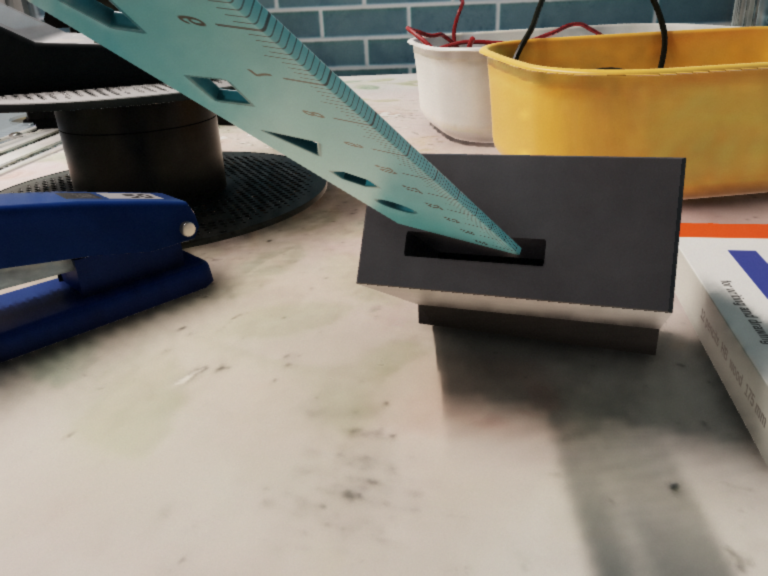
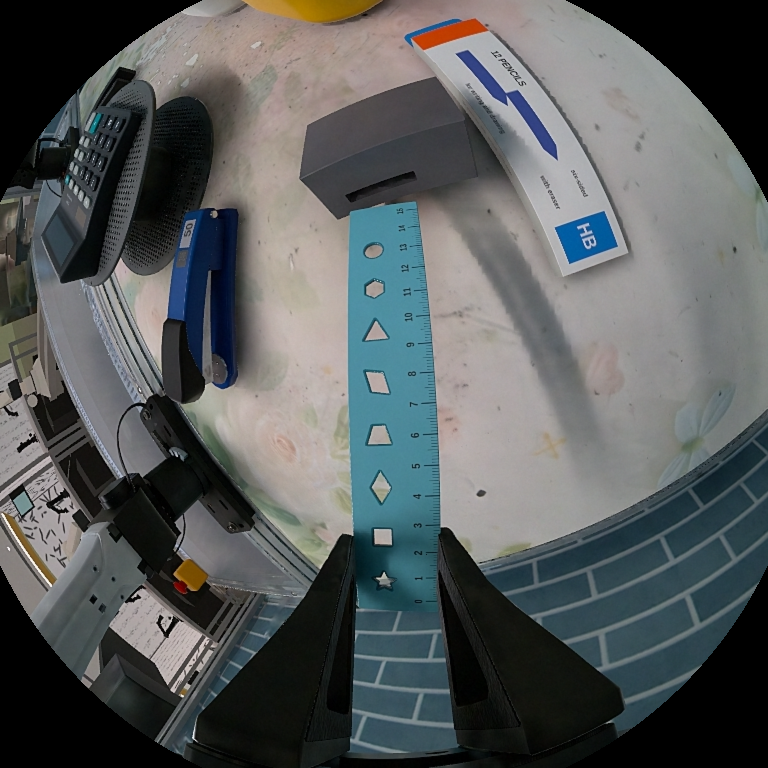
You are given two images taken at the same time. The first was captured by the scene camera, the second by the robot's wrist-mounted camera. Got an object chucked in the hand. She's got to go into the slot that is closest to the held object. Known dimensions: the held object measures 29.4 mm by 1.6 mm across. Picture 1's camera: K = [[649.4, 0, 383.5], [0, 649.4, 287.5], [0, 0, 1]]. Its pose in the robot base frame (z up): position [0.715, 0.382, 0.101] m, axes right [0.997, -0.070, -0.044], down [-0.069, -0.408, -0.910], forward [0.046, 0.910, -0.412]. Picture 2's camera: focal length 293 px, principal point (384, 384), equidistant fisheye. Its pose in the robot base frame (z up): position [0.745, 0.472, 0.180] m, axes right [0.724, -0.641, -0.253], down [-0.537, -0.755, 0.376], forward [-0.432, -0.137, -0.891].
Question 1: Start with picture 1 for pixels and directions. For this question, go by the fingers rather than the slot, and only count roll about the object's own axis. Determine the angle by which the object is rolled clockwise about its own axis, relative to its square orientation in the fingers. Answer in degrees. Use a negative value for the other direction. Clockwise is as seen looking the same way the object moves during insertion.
-11
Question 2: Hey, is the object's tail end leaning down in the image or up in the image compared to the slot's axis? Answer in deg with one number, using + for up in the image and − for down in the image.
1
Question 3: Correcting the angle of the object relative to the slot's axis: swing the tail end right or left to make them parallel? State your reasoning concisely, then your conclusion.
Leading end at (457, 235)
50 mm back along its center line: (358, 165)
If it were straight, that would be at (376, 168)
The difference has a component of 18.9 px left
At about 6.33 px/mm, that's 18.9 / 6.33 = 3.0 mm
Its tail end leans asin(3.0 / 50) = 3° that way, so its leading end points right
Answer: right
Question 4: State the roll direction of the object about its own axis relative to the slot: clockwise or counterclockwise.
clockwise
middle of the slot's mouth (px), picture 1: (472, 247)
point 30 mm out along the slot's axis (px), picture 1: (439, 220)
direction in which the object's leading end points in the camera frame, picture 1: [0.40, 0.14, 0.91]
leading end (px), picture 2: (382, 206)
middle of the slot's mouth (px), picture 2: (380, 186)
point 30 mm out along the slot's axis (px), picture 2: (387, 232)
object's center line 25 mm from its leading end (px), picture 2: (385, 250)
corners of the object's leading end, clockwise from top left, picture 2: (349, 211), (416, 201), (416, 203), (350, 213)
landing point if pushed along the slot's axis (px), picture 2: (380, 186)
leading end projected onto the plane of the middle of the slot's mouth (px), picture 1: (471, 247)
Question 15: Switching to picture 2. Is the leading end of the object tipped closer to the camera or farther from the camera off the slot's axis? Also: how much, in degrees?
1° closer
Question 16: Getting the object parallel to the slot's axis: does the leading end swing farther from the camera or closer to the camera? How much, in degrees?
1° farther
